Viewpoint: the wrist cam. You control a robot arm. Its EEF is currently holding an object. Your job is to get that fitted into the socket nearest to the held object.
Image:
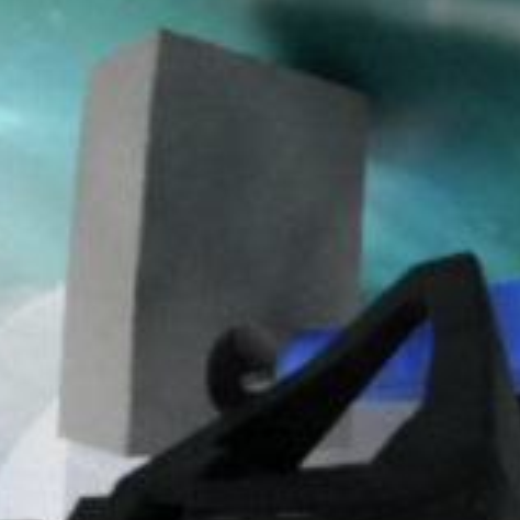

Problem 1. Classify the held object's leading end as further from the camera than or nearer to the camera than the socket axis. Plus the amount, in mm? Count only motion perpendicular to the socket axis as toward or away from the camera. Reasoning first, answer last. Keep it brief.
Leading end at x=247, y=382, socket at x=247, y=374
Gap along the axis ≈ 2.5 mm
Pushed straight in, it lands at x=240, y=382
Its miss has a component of 6.3 px nearer to the camera
Scale that way ≈ 3.36 px/mm
Offset = 6.3 / 3.36 = 1.9 mm
Answer: Nearer, 1.9 mm

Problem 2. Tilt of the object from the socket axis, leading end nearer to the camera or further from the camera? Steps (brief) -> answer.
Leading end at x=247, y=382
50 mm back along its center line: x=431, y=351
If it were straight, that would be at x=404, y=398
The difference has a component of 29.2 px further from the camera
At about 3.38 px/mm, that's 29.2 / 3.38 = 8.6 mm
Its rear end leans asin(8.6 / 50) = 10° that way, so its leading end points nearer to the camera
Answer: Nearer

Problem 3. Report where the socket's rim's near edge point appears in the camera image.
x=206, y=369

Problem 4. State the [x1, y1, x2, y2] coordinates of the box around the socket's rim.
[206, 324, 286, 424]

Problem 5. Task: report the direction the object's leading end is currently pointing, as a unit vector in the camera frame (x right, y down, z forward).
[-0.76, 0.18, 0.63]

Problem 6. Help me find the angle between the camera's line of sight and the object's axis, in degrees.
48 degrees
